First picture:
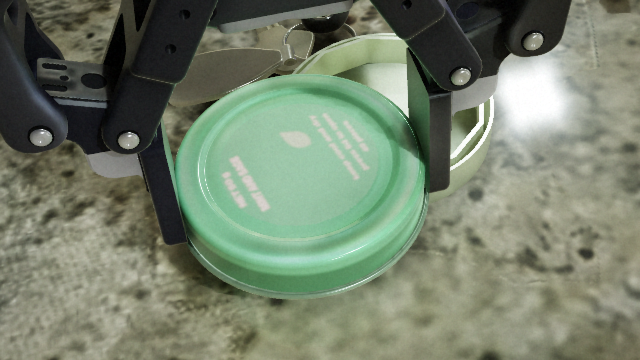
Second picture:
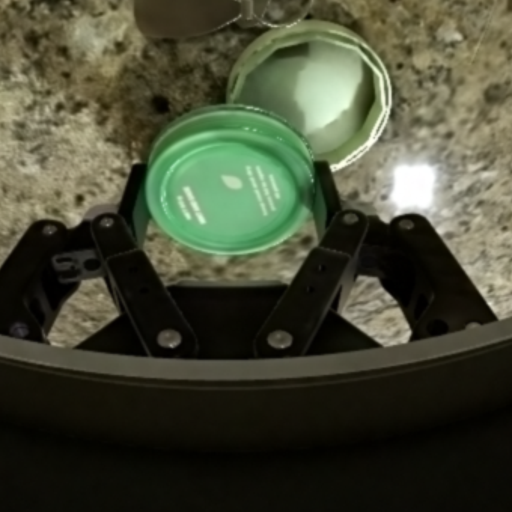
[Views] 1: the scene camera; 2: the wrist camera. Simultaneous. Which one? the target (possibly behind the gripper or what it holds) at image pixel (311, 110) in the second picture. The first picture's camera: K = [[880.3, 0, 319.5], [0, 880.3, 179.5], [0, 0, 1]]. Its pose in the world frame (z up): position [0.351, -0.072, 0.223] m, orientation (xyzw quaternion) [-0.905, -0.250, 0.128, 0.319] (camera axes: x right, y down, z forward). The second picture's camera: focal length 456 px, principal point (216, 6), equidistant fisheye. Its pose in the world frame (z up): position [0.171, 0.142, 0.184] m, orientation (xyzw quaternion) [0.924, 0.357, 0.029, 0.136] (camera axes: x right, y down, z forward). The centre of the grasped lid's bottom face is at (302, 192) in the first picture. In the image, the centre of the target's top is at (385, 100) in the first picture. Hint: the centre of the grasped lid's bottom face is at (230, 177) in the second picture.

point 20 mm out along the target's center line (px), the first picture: (384, 52)
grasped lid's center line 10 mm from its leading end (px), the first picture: (299, 169)
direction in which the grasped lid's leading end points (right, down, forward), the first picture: [0.05, 0.63, 0.77]
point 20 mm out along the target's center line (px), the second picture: (318, 137)
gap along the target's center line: 1.4 mm
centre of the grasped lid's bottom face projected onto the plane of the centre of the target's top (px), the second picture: (230, 175)
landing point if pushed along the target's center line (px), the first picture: (302, 195)
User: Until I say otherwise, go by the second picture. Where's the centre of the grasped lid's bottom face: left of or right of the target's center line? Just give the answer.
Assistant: left
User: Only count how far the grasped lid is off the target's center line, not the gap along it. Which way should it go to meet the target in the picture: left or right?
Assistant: Right
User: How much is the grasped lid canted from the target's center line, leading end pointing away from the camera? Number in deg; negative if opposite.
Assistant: -1
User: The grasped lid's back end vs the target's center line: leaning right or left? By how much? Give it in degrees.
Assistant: 1 deg right
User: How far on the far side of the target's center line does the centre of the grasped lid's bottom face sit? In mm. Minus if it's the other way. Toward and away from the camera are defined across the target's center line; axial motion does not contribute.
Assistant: 27.2
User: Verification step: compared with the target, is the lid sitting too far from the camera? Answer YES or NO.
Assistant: YES
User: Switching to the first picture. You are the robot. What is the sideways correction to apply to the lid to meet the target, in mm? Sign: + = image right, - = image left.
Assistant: +26.9 mm
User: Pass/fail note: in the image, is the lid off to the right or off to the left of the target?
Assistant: Off to the left
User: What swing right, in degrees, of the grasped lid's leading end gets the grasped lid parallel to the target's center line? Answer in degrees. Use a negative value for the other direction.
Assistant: 1
